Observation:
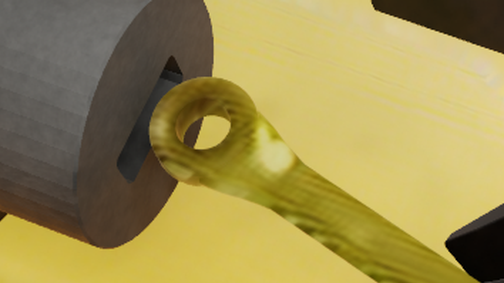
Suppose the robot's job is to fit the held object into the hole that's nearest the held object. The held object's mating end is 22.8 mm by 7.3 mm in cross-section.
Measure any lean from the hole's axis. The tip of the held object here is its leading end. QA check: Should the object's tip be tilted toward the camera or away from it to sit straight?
The tip should be tilted 5° toward the camera.
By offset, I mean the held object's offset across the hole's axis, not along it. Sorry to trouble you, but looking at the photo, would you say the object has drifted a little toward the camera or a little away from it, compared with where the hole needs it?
toward
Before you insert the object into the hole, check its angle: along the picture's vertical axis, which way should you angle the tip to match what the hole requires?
Down
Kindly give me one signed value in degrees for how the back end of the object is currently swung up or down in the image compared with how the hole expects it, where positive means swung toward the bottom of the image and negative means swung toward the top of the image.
+13°
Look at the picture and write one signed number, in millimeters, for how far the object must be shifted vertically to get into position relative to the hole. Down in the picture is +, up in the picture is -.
+4.2 mm
